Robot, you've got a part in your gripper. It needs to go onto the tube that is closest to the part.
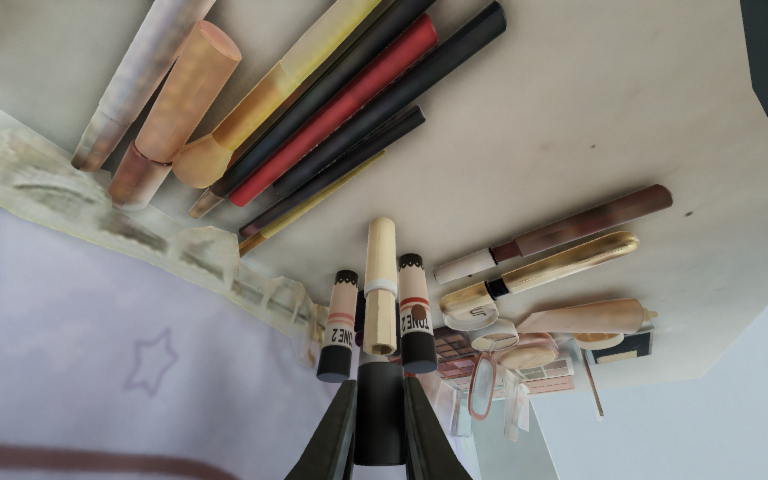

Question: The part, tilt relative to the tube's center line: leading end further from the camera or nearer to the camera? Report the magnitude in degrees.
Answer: Nearer, 7°
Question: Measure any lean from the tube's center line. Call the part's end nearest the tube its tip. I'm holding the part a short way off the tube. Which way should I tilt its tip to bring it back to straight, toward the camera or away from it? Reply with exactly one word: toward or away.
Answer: away
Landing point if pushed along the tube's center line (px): (380, 350)
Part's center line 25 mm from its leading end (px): (380, 447)
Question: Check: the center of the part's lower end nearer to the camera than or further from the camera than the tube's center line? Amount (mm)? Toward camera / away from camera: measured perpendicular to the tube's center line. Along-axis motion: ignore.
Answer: Further, 0.1 mm
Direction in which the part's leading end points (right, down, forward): [0.00, -0.78, 0.62]
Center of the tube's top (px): (379, 350)
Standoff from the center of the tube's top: 6.4 mm
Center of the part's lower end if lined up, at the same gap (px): (379, 366)
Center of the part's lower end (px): (380, 366)
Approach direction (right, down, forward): [0.01, -0.70, 0.71]
